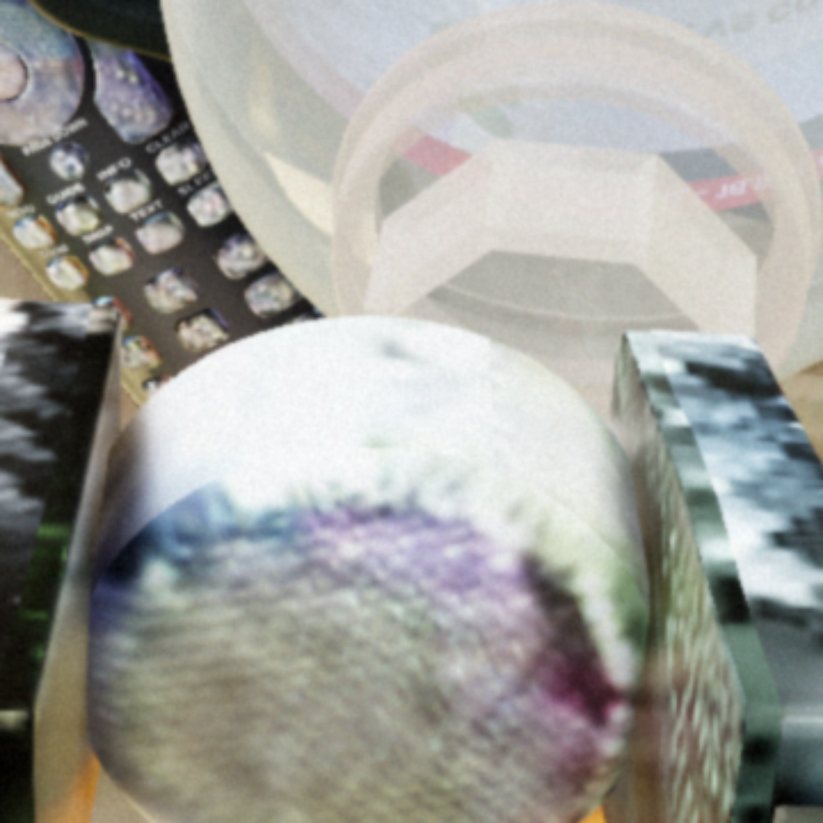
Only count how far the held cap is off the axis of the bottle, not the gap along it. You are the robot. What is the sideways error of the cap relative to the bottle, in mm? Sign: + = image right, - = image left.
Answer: -7.7 mm

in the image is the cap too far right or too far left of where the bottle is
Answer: too far left

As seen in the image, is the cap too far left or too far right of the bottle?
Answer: Too far left

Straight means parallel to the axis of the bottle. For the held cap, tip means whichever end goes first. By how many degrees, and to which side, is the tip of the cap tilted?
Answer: 7.4° to the left

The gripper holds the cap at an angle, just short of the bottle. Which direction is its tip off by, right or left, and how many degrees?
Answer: Left, 7.4 degrees

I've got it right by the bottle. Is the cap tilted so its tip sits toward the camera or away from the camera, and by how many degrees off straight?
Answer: Tip away from the camera, 9.3°

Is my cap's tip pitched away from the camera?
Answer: Yes.
